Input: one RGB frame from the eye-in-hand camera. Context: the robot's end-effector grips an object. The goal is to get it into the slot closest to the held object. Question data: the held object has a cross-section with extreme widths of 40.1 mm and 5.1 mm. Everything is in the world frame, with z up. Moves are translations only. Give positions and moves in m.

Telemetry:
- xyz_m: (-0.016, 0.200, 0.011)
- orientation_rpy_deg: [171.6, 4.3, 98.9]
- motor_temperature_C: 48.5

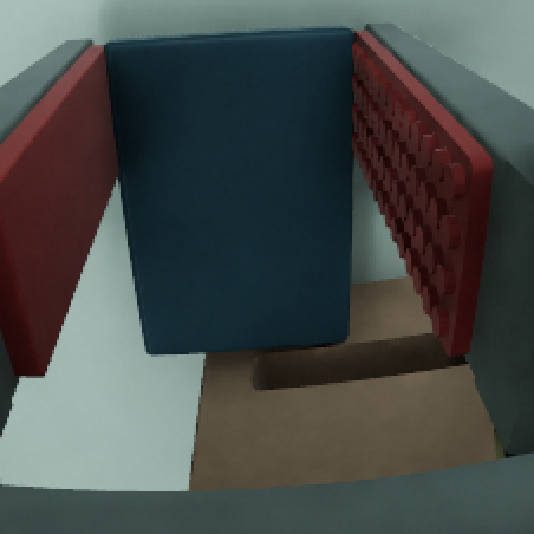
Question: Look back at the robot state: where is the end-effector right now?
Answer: (-0.016, 0.200, 0.011)
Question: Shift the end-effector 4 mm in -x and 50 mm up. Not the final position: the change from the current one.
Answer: (-0.004, 0.000, 0.050)
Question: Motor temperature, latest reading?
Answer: 48.5 C
